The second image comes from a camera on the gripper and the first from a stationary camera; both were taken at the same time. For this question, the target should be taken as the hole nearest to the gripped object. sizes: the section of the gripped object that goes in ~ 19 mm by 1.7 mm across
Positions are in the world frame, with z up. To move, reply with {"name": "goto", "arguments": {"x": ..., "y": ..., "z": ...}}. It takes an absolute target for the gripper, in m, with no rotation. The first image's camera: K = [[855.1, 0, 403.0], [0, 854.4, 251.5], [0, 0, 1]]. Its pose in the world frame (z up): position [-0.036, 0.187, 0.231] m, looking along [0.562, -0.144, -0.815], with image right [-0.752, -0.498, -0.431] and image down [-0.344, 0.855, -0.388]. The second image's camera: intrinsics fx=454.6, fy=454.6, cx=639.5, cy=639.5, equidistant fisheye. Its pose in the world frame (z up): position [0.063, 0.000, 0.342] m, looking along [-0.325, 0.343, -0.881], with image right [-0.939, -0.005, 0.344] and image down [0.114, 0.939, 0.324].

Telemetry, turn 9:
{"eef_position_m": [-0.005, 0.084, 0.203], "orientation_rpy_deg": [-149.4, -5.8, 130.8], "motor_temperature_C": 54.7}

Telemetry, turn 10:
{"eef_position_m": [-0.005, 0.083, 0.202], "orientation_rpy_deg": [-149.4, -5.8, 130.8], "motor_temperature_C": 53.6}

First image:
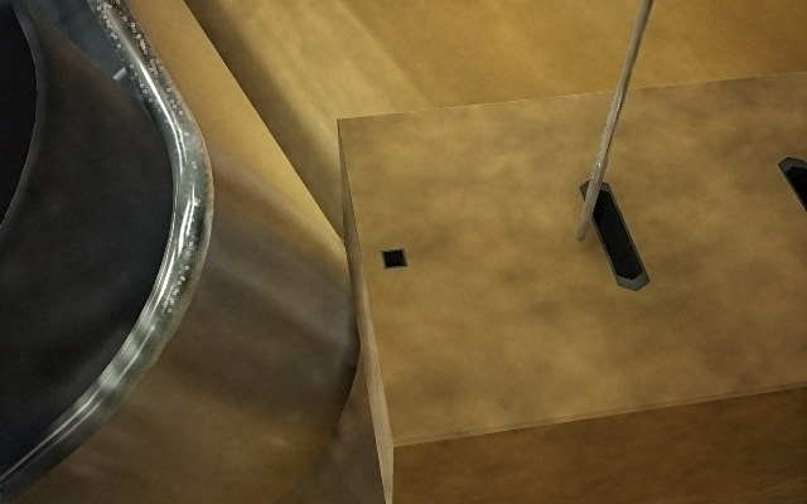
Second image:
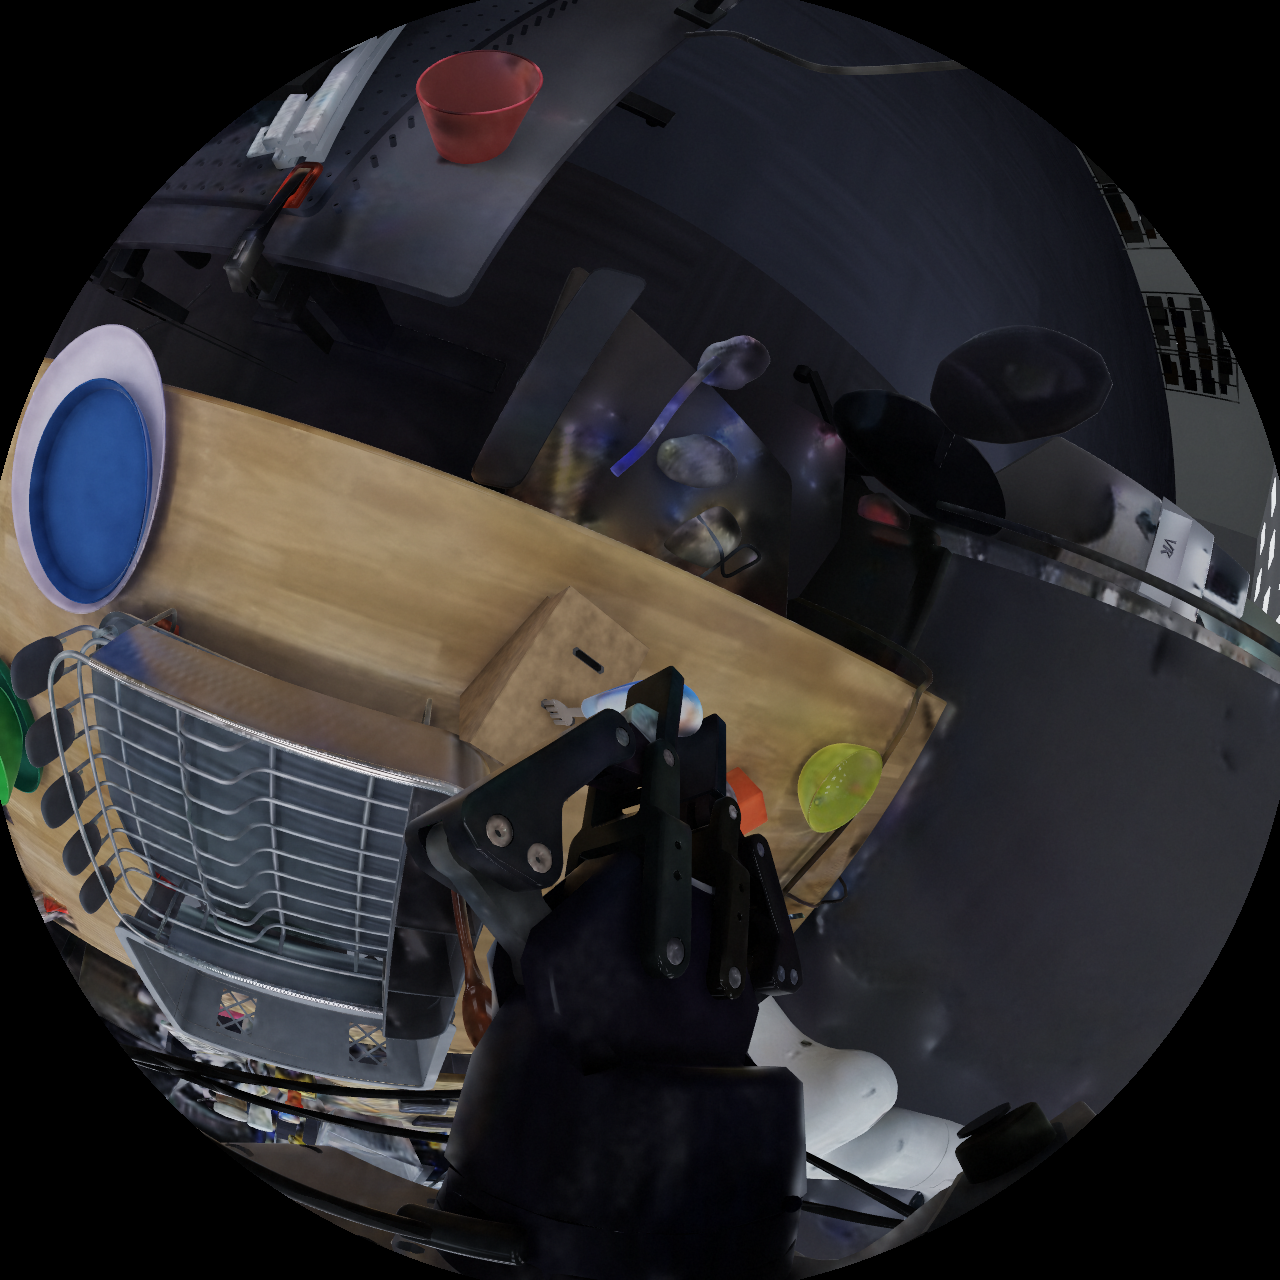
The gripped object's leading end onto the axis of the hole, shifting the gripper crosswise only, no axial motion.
{"name": "goto", "arguments": {"x": -0.011, "y": 0.085, "z": 0.201}}

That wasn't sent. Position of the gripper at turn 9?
[-0.005, 0.084, 0.203]

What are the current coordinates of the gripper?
[-0.005, 0.083, 0.202]
